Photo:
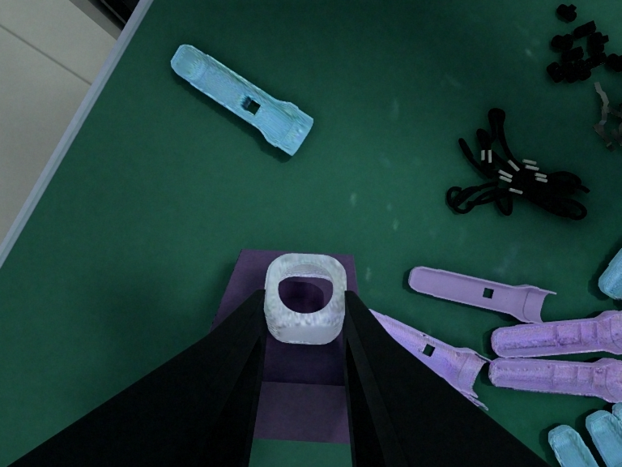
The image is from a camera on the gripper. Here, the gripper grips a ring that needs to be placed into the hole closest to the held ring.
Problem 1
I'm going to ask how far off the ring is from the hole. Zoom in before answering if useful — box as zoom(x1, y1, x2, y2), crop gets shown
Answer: zoom(180, 240, 400, 460)
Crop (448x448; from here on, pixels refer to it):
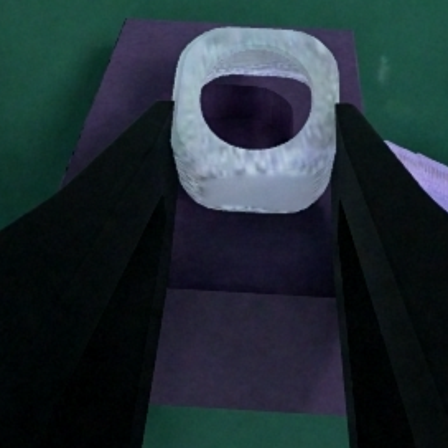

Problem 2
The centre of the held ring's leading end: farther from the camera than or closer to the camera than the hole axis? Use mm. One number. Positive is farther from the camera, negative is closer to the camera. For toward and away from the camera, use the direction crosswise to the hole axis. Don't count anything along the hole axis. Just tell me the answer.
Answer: -14.6

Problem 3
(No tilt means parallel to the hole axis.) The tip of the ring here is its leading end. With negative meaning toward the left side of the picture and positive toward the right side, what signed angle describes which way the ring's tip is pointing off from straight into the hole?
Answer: +2°

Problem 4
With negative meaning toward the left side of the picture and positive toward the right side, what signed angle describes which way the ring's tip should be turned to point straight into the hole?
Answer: -2°

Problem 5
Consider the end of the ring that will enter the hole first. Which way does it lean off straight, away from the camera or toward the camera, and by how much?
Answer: Away from the camera, 24°

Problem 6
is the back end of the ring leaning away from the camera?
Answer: no

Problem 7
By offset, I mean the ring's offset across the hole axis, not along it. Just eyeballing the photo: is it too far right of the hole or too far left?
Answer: It's too far right.
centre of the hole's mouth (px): (220, 129)
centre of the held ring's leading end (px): (255, 136)
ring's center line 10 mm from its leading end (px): (255, 110)
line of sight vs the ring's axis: 24 degrees
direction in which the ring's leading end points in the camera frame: [-0.02, 0.59, 0.81]
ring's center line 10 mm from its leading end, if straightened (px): (257, 90)
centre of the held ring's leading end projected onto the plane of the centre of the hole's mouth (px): (253, 184)
